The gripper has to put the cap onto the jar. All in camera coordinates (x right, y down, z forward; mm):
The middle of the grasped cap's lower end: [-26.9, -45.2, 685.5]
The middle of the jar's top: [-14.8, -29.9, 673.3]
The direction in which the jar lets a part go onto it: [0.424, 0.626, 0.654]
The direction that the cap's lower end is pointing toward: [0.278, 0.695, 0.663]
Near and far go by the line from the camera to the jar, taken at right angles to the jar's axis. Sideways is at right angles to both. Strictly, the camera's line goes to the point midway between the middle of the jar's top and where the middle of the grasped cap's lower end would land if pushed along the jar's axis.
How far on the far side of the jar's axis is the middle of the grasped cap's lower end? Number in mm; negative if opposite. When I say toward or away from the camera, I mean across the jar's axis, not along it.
+22

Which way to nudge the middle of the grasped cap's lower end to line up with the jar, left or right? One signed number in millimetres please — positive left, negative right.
-2

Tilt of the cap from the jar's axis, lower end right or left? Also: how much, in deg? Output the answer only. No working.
left, 9°
